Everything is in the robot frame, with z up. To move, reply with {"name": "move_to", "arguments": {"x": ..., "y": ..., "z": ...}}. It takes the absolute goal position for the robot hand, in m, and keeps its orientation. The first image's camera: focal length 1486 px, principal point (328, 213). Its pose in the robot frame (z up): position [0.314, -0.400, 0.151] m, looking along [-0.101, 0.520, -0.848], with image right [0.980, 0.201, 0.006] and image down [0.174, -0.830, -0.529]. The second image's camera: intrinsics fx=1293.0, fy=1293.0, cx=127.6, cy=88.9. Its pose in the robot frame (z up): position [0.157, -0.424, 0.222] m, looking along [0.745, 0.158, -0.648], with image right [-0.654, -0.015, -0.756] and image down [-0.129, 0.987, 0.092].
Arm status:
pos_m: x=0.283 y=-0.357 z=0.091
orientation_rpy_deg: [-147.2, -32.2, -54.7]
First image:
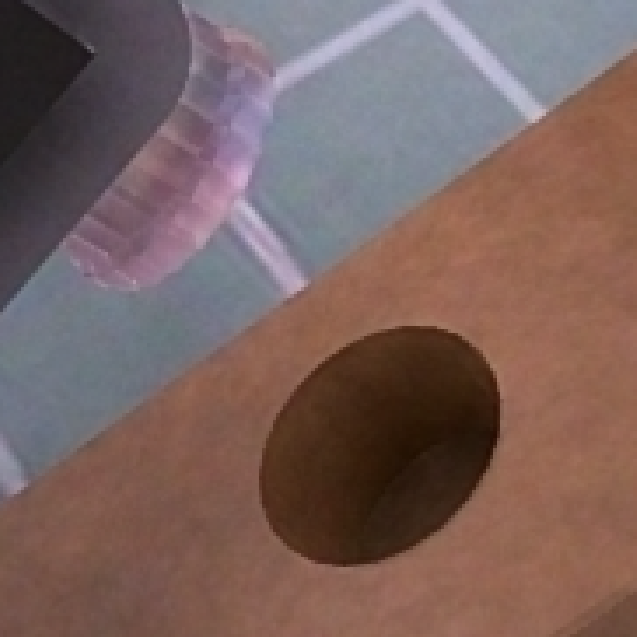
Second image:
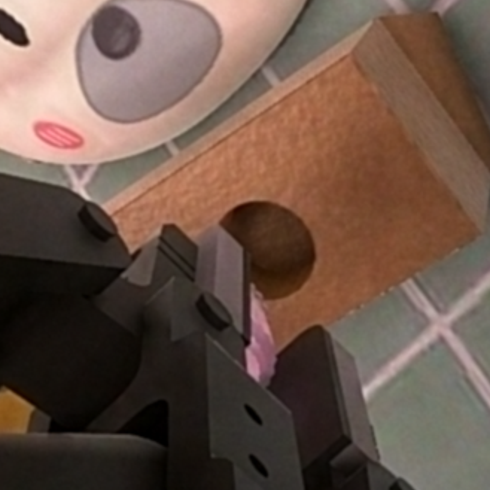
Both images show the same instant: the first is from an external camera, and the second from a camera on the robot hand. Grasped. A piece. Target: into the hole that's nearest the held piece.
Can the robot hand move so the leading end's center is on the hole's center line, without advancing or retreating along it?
{"name": "move_to", "arguments": {"x": 0.281, "y": -0.359, "z": 0.090}}
